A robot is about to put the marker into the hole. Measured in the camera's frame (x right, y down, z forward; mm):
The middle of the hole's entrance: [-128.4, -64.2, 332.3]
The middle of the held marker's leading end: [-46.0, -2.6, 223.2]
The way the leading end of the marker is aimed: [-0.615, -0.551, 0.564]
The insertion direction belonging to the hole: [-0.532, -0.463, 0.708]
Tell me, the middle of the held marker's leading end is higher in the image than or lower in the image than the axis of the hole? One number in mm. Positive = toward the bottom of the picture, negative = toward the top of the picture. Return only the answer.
-8.1

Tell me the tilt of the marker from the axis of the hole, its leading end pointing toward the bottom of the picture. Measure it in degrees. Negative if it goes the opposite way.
-9

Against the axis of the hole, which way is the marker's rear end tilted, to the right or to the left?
Right

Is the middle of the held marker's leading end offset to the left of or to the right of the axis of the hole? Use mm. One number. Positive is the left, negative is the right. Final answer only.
-3.2
